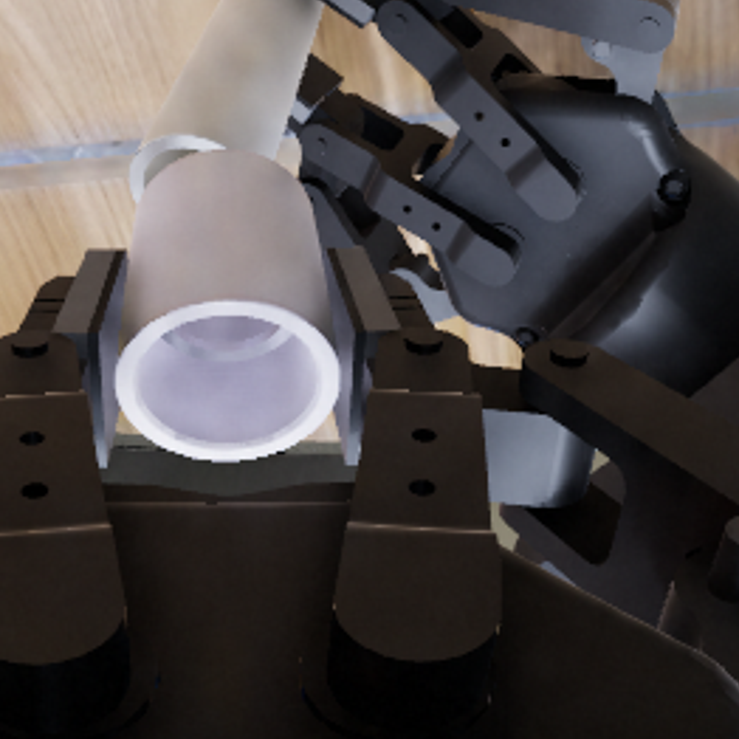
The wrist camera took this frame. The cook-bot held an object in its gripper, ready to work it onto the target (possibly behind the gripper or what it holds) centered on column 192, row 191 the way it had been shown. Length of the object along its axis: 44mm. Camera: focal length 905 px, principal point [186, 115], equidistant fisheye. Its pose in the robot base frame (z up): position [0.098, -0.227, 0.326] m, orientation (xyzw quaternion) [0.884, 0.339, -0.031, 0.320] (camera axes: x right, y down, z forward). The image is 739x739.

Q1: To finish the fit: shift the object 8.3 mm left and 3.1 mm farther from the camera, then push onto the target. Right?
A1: No. Tilt the object's back end 12 degrees left and 12 degrees farther from the camera, pivoting on its leading end. Then make that move, and slide it straight on.
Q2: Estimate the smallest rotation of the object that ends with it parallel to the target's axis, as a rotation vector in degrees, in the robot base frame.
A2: [15, -7, 0]
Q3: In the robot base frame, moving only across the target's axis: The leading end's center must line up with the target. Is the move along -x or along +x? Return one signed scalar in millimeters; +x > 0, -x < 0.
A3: -6.6
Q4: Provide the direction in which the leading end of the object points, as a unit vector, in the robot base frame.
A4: [-0.12, -0.26, -0.96]
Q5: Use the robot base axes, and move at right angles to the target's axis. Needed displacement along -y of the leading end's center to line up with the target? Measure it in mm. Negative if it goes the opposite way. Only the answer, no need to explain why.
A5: +5.9
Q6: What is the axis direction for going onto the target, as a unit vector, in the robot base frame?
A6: [0.00, 0.00, -1.00]
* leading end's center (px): [224, 226]
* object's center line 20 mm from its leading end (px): [225, 291]
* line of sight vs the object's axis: 34 degrees
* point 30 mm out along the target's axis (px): [146, 296]
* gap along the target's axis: 9.1 mm
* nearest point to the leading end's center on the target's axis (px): [179, 220]
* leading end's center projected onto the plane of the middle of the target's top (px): [235, 196]
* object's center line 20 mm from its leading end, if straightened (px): [196, 299]
